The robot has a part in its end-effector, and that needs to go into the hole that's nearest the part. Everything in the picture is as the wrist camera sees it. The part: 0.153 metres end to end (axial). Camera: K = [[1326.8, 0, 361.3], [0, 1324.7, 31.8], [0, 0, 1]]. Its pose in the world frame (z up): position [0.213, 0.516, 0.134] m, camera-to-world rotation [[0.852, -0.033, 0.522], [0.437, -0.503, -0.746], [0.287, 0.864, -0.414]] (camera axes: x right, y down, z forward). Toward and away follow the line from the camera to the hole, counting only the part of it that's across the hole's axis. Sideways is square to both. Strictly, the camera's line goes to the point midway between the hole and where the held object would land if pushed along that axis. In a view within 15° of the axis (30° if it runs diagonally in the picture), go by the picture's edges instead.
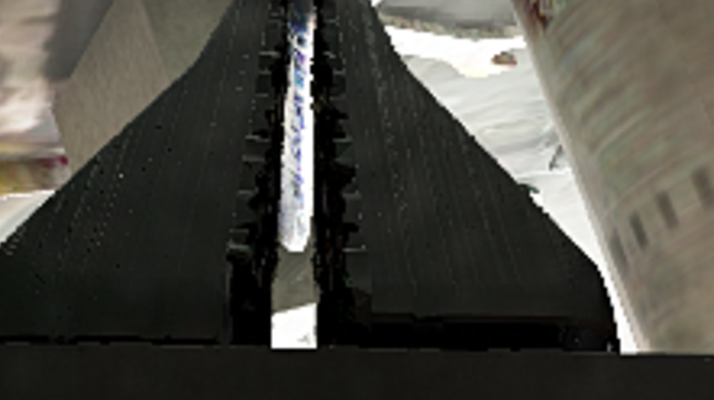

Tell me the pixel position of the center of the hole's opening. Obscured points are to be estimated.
[280, 236]
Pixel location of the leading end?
[287, 219]
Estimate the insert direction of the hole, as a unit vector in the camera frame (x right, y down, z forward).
[-0.44, 0.50, 0.75]
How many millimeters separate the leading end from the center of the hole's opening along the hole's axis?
8.0 mm
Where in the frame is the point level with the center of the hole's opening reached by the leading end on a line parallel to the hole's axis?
[270, 236]
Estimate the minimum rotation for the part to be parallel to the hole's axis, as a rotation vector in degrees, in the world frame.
[4, 0, -22]
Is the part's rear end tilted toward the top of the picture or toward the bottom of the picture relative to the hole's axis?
Up
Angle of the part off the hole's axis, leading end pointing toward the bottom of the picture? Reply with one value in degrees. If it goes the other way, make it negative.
15
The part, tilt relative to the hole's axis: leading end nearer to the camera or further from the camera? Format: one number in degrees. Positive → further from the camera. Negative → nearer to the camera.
16
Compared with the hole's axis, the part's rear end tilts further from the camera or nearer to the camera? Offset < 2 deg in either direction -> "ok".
Nearer
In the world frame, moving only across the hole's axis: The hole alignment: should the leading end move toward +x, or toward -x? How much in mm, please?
1.9 mm +x
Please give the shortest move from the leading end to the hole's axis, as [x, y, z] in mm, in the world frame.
[1.9, 0.0, 0.1]
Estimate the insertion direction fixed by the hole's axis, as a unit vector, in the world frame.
[0.00, -1.00, 0.00]
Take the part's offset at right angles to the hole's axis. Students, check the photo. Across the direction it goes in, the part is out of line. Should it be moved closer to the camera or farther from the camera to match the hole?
Farther
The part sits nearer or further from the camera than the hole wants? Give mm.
Nearer, 1.5 mm.
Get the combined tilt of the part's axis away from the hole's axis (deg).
22
